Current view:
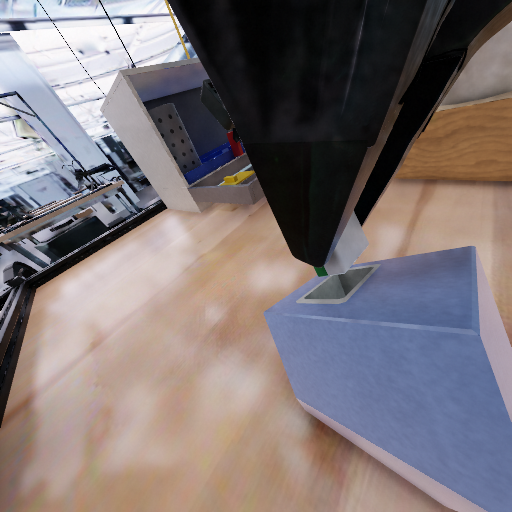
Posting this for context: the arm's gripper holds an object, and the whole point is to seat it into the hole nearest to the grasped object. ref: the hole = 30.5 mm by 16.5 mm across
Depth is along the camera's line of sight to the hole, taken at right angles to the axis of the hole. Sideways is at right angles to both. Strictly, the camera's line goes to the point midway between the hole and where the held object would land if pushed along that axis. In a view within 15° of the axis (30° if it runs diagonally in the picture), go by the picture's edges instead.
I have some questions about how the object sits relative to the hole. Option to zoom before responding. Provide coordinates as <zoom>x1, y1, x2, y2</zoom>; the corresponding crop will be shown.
<zoom>270, 200, 460, 390</zoom>
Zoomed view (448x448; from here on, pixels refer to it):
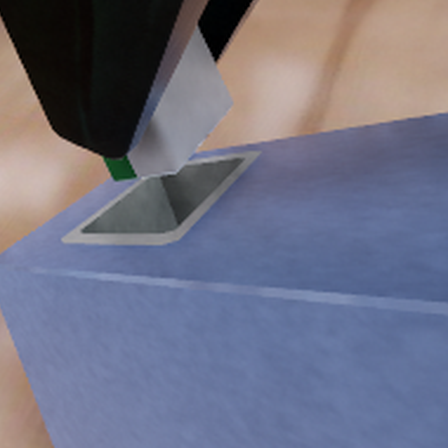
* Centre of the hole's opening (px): (164, 194)
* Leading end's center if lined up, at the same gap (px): (148, 149)
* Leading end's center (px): (177, 144)
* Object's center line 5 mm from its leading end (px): (164, 116)
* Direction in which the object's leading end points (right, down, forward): [0.46, 0.89, 0.07]
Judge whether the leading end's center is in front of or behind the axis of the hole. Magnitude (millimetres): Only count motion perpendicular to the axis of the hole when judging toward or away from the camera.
In front, 2 mm
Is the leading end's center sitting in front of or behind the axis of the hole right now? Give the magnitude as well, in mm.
In front, 2 mm
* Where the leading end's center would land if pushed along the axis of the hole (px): (195, 191)
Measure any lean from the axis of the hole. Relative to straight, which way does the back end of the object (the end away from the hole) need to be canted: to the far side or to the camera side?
Far side
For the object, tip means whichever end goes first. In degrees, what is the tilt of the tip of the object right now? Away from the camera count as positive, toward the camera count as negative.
+4.9°
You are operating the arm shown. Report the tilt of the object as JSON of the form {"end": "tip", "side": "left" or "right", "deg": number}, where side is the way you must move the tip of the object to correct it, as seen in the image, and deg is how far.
{"end": "tip", "side": "left", "deg": 4.7}
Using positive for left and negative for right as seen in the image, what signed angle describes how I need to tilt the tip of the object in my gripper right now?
4.7°
